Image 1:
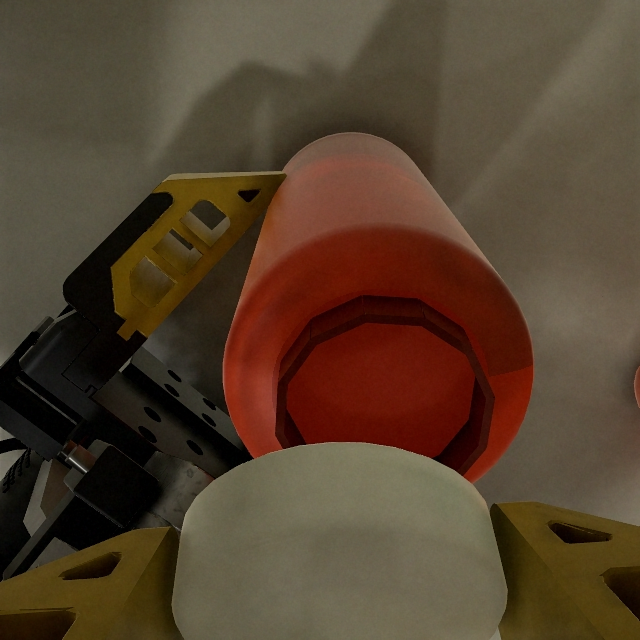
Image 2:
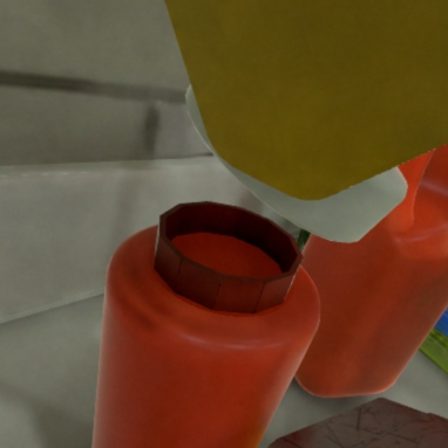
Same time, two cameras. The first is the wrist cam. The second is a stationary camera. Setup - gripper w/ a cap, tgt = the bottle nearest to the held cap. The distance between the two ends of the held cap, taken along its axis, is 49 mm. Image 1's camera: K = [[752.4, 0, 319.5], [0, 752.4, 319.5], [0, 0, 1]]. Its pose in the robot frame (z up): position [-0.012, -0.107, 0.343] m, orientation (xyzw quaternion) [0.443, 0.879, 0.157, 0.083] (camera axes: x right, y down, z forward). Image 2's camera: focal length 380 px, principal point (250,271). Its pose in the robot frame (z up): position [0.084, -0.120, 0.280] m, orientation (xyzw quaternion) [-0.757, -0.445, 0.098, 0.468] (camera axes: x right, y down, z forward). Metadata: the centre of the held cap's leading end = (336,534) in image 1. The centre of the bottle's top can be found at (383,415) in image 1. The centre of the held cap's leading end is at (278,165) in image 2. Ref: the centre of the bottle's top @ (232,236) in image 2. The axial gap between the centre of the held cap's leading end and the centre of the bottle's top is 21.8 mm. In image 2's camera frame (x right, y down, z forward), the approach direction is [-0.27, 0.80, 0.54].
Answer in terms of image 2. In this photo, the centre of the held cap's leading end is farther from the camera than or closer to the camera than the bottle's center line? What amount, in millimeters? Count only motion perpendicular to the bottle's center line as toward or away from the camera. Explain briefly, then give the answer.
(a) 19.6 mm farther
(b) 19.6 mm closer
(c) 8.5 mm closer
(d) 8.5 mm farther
Image 2: leading end at (278,165), bottle at (232,236)
Image 1: leading end at (336,534), bottle at (383,415)
Let g be the gap along the axis, d the offset away from image 2's camera, and s the offset to the right in image 2
s ≈ 4.9 mm
In image 2 it looks 15.0 mm out along the axis: 0.88 g + 0.48 d - 0.01 s = 15.0
In image 1 it looks -8.5 mm across the axis (right is positive): 1.0 d - 0.01 s = -8.5
Solving: g = 21.7 mm, d = -8.5 mm
Final answer: c
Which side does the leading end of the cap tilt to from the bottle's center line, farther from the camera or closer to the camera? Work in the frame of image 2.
Farther
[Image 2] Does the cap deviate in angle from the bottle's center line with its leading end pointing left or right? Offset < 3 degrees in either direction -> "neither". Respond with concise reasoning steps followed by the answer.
Leading end at (278,165)
10 mm back along its center line: (314,120)
If it were straight, that would be at (296,109)
The difference has a component of 20.5 px right
At about 5.84 px/mm, that's 20.5 / 5.84 = 3.5 mm
Its back end leans asin(3.5 / 10) = 20° that way, so its leading end points left
Final answer: Left
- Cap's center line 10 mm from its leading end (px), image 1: (339,606)
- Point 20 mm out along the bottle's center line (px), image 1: (394,487)
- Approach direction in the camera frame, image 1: [0.01, -0.35, 0.94]
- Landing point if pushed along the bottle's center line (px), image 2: (247,260)
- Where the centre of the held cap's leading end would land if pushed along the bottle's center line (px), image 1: (334,450)
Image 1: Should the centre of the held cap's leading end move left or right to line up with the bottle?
Right
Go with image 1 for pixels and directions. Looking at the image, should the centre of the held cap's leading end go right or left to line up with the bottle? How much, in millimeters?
Right, 8.1 mm
